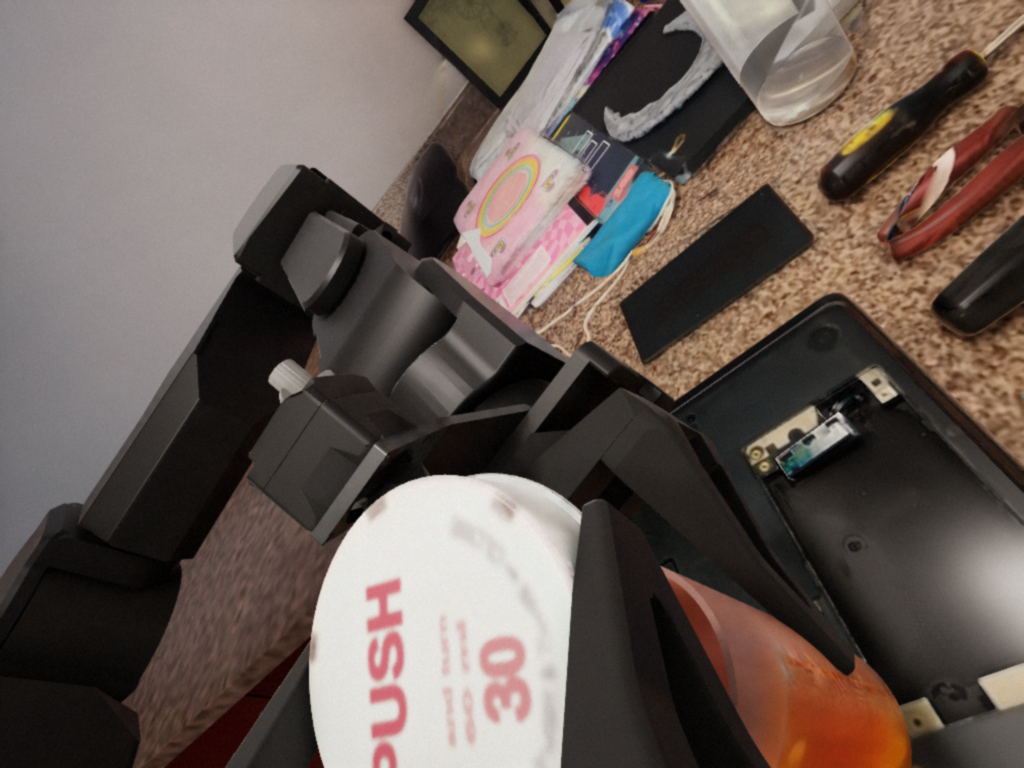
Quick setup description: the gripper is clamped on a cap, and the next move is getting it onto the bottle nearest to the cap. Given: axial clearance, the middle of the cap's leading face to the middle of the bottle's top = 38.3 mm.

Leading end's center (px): (483, 648)
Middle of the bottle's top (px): (623, 682)
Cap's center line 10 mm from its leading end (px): (444, 658)
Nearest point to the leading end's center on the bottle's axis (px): (483, 651)
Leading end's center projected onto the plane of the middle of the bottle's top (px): (622, 679)
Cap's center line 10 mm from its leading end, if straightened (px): (436, 637)
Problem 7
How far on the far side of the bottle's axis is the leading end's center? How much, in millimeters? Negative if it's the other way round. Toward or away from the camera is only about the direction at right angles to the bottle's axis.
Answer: 0
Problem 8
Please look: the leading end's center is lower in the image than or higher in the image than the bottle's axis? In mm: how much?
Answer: 0 mm
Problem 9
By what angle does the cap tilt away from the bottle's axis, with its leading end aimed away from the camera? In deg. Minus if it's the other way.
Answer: 15.0
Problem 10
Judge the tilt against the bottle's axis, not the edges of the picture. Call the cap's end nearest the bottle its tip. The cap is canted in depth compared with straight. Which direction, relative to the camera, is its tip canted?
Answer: Away from the camera
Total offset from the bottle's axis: 1 mm
